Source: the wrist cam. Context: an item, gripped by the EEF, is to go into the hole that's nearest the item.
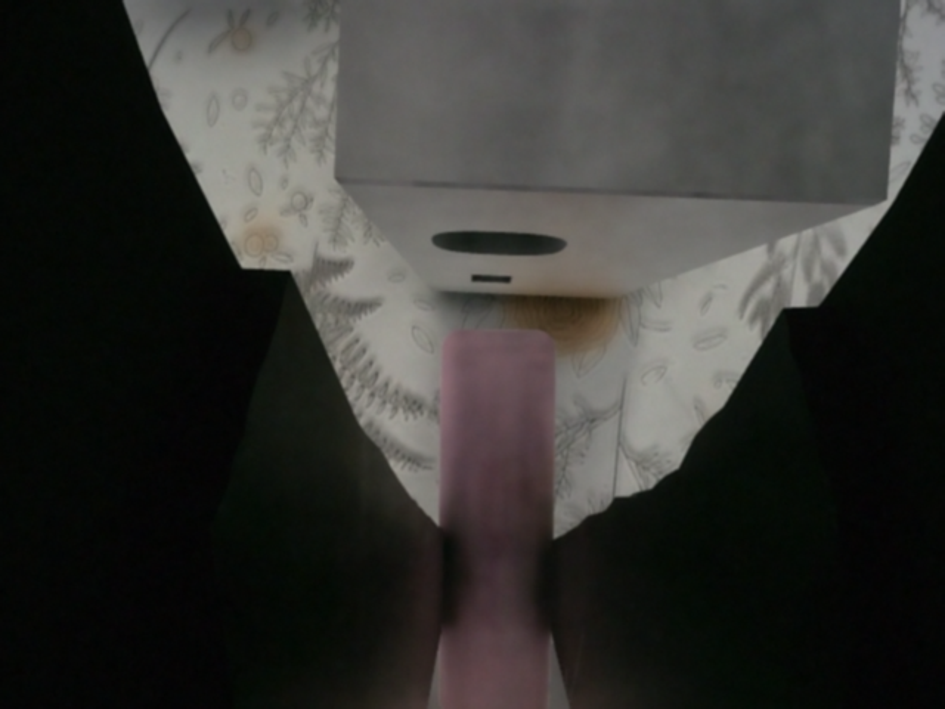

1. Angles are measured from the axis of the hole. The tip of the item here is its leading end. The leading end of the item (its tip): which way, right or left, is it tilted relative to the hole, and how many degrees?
Left, 2°
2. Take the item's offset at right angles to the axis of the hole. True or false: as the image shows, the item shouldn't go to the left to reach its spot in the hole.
False
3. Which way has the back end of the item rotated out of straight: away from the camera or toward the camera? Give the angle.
Away from the camera, 4°
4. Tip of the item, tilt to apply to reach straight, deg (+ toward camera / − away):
-4°
